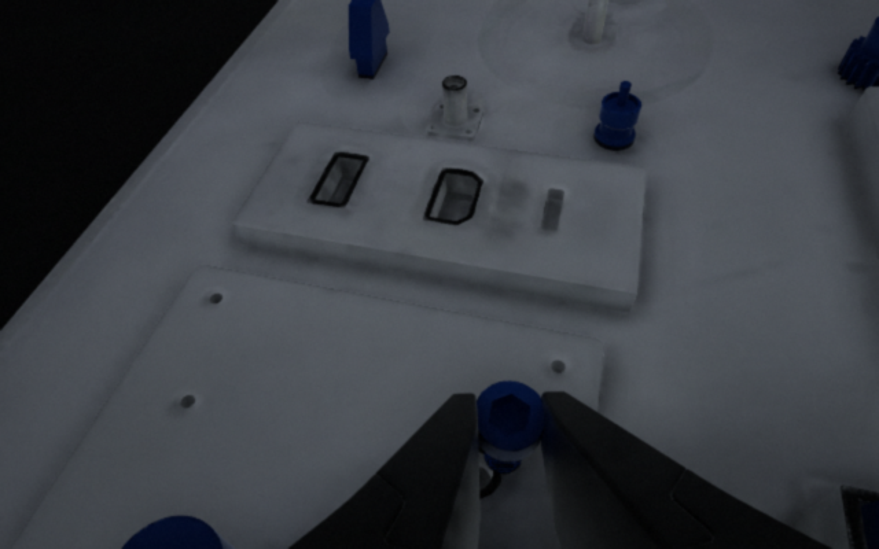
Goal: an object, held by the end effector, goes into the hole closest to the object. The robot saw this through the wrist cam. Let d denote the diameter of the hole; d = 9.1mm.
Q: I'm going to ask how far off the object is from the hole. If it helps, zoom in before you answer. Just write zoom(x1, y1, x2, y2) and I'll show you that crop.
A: zoom(410, 320, 590, 500)
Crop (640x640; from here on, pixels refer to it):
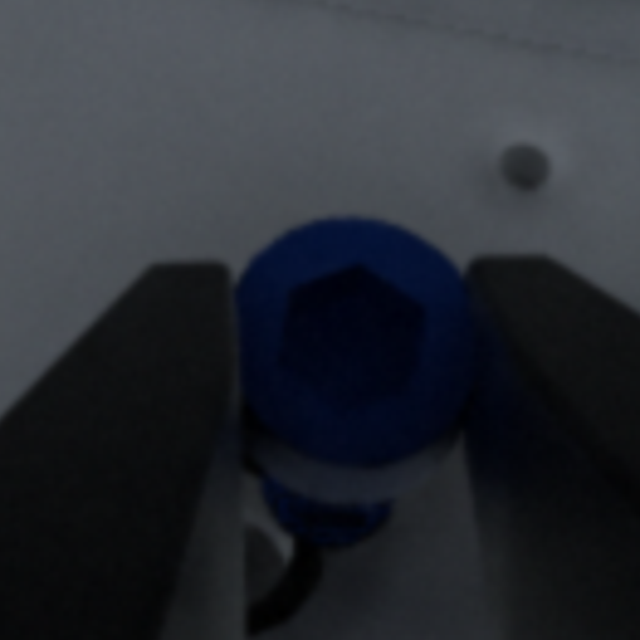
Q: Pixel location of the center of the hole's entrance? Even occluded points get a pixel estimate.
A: (215, 534)
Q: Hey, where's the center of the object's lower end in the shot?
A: (328, 482)
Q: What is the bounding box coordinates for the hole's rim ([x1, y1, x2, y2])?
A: [137, 460, 292, 612]
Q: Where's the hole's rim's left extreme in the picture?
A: (136, 528)
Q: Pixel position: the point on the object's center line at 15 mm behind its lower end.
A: (340, 410)
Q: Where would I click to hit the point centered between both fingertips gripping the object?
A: (328, 360)
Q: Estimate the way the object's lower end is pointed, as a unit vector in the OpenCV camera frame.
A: [0.05, 0.51, 0.86]
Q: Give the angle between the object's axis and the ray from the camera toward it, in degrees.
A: 14
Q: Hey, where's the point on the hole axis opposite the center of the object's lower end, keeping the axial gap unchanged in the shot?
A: (214, 518)
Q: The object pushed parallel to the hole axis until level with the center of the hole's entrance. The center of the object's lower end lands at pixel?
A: (326, 498)
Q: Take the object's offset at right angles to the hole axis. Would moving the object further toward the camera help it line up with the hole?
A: Yes
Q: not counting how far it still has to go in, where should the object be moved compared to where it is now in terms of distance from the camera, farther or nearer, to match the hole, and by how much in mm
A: nearer, 3 mm
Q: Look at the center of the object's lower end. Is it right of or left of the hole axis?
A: Right
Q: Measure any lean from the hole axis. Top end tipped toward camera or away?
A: toward
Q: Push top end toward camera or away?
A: away
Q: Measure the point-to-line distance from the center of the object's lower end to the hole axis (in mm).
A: 7
